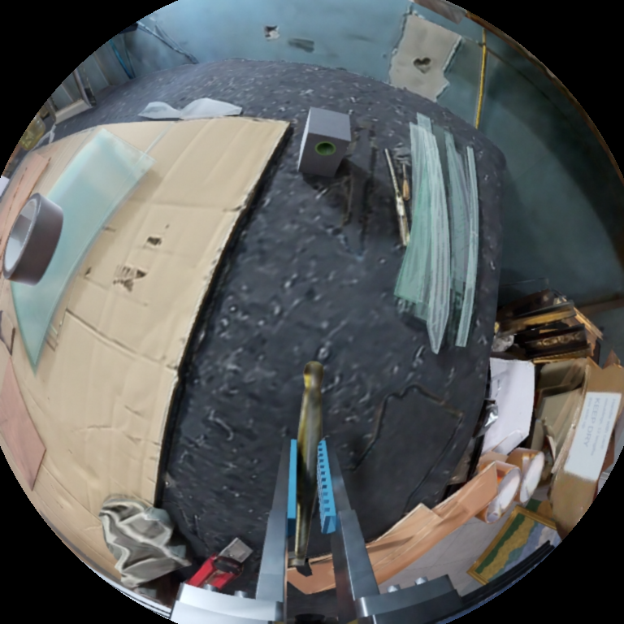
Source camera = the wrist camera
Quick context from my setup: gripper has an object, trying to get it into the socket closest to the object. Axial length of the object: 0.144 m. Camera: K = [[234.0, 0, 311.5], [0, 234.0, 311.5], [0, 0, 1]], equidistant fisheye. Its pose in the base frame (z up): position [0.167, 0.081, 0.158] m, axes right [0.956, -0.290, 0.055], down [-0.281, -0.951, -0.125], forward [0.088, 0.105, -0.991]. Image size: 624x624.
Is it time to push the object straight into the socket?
No. Tilt the object's rear end 10° away from the camera, pivoting on its leading end. Move the object 0.7 mm away from the camera. Then push it straight in.
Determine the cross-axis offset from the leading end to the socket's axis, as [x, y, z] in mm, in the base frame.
[0.5, -0.2, -0.7]
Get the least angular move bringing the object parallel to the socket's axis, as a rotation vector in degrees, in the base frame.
[10, -4, 2]
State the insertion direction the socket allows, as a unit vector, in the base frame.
[0.34, 0.94, 0.00]
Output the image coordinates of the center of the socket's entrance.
(325, 148)
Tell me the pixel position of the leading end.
(314, 361)
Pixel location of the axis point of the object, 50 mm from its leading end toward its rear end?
(307, 454)
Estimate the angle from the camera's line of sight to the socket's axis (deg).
43°
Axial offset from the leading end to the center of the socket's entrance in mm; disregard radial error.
145.5 mm
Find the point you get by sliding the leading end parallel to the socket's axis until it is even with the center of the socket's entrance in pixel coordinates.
(324, 147)
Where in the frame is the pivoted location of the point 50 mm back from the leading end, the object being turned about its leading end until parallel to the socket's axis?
(309, 448)
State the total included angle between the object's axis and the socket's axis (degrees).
10°
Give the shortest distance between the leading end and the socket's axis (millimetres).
0.8 mm
